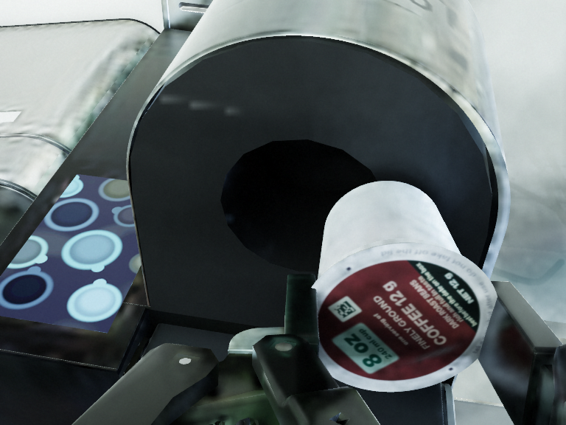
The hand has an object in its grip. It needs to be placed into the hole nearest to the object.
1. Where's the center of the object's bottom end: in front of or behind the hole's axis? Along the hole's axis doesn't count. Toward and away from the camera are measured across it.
in front

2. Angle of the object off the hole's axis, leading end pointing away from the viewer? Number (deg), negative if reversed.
+8

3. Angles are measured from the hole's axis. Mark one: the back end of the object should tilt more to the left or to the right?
left

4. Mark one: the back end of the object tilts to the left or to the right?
right

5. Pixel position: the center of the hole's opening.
[303, 210]

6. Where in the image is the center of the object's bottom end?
[381, 227]

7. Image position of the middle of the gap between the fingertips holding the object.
[393, 308]

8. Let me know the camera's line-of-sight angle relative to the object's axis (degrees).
34°

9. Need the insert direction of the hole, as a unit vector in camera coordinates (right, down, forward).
[0.17, -0.63, 0.76]

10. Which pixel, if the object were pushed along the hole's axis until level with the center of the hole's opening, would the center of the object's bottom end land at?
[382, 216]

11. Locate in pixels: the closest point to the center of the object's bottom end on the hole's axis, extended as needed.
[300, 221]

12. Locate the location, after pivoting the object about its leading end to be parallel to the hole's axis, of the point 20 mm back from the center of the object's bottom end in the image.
[377, 271]

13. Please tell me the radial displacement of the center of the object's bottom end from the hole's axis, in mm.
25.8 mm
